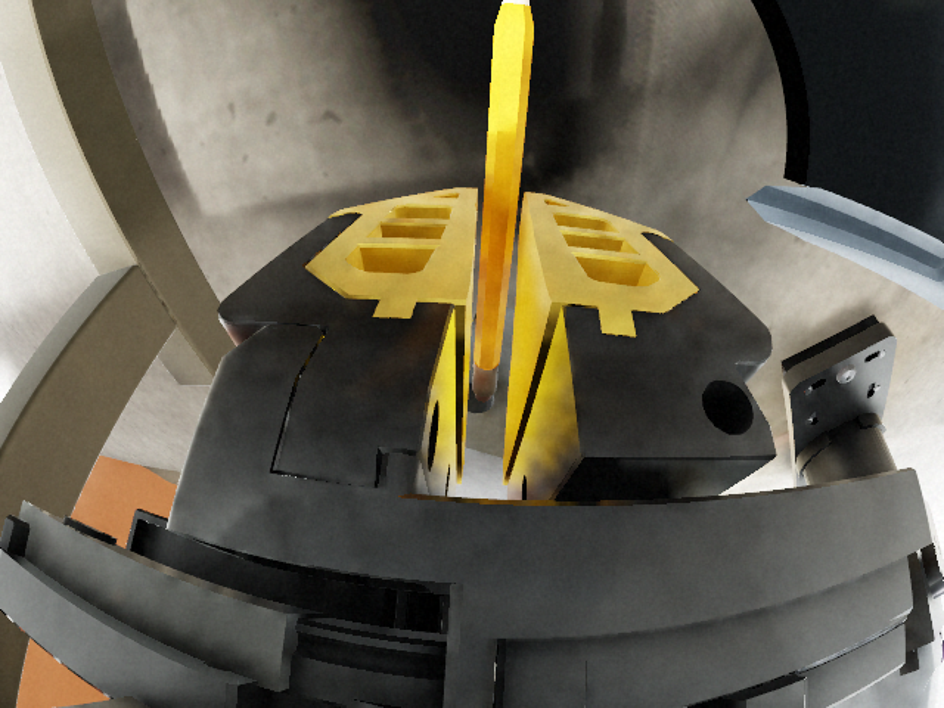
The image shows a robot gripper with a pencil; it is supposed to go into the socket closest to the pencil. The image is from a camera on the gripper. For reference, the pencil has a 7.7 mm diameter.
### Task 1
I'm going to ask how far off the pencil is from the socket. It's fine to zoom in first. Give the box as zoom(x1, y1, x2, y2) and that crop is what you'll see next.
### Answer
zoom(400, 310, 550, 460)
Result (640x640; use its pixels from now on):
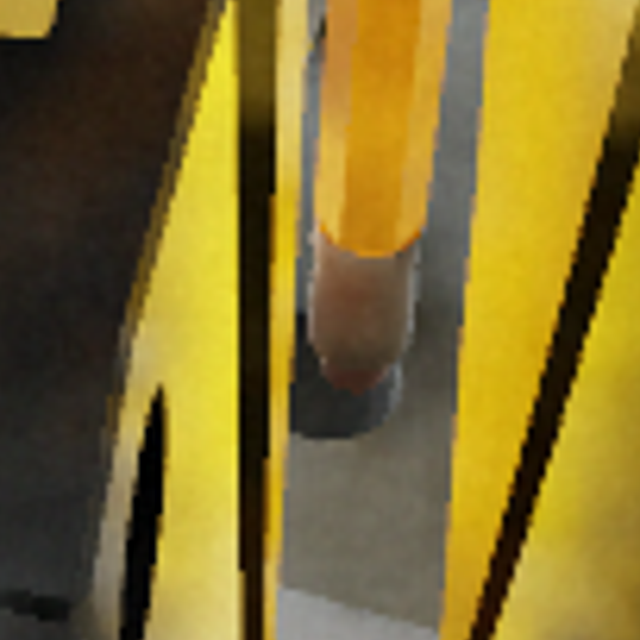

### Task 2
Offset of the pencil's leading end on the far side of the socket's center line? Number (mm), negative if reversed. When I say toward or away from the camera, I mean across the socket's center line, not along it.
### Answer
1

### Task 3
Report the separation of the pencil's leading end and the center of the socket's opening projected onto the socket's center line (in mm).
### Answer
0 mm

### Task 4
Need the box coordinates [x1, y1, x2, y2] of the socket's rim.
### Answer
[240, 310, 401, 440]

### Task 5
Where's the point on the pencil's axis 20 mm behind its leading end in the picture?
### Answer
(373, 175)

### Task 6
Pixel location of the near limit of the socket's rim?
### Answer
(309, 439)

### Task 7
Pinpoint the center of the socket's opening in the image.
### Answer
(321, 373)

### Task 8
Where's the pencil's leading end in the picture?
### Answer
(355, 367)

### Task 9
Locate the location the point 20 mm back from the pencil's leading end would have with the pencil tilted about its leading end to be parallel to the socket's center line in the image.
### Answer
(388, 191)

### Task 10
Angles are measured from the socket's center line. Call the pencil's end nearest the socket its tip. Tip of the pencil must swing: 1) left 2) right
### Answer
1

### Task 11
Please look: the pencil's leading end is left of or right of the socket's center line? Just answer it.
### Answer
right

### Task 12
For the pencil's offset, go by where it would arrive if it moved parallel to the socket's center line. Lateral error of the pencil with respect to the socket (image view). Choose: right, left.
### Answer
Right

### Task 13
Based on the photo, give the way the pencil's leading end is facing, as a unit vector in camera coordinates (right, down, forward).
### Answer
[-0.04, 0.74, 0.68]

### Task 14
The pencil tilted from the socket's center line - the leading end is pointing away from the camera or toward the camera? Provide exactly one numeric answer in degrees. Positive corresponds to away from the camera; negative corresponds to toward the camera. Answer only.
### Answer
-4

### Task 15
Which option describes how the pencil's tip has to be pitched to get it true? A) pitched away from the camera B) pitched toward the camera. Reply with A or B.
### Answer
A

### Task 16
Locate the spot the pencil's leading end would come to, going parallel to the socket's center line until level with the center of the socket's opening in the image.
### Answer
(354, 369)

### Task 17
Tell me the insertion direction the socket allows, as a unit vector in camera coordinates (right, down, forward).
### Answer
[-0.09, 0.68, 0.73]
